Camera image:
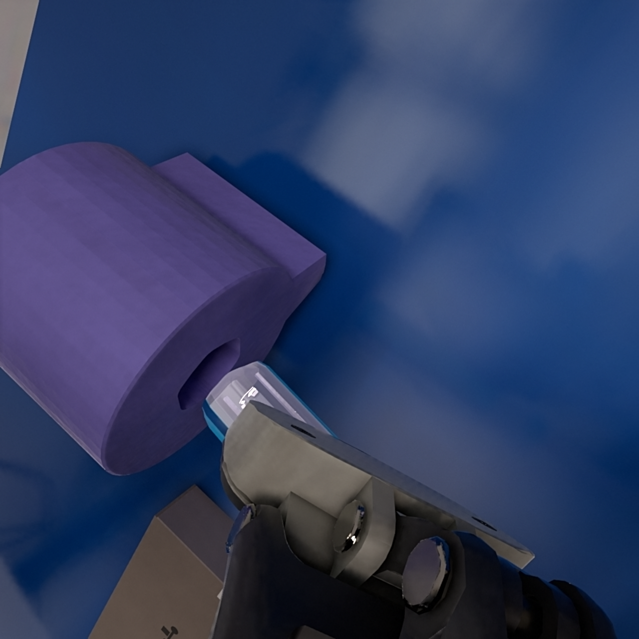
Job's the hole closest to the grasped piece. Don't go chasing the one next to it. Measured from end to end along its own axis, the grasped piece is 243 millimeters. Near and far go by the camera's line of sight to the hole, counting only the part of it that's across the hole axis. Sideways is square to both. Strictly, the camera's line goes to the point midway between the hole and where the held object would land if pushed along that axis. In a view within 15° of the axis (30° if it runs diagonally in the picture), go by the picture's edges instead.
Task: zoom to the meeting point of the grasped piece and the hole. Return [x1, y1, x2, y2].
[180, 290, 330, 440]
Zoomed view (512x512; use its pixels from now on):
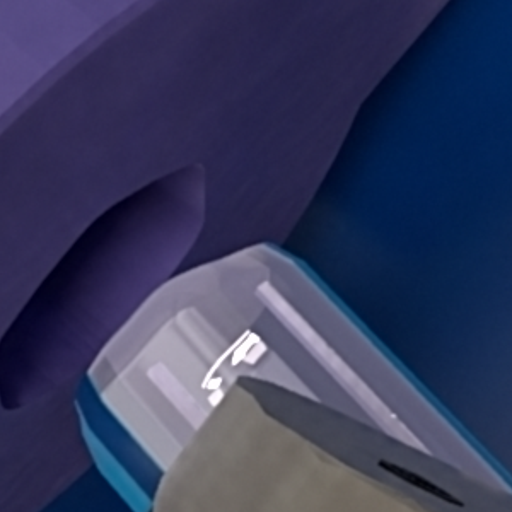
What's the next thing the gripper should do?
Tilt the grasped piece's rear end 6.6 deg up in the image and 5.4 deg farther from the camera, pivoting on its leading end. Move the grasped piece 0.9 mm down in the image and 1.6 mm closer to the camera. Then push it straight in.
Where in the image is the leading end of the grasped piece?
(165, 324)
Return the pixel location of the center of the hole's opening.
(104, 287)
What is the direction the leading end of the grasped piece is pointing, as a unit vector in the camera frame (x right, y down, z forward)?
[-0.68, -0.64, 0.35]
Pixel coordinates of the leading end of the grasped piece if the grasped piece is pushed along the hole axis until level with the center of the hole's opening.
(116, 283)
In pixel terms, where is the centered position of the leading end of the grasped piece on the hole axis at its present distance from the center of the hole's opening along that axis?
(153, 329)
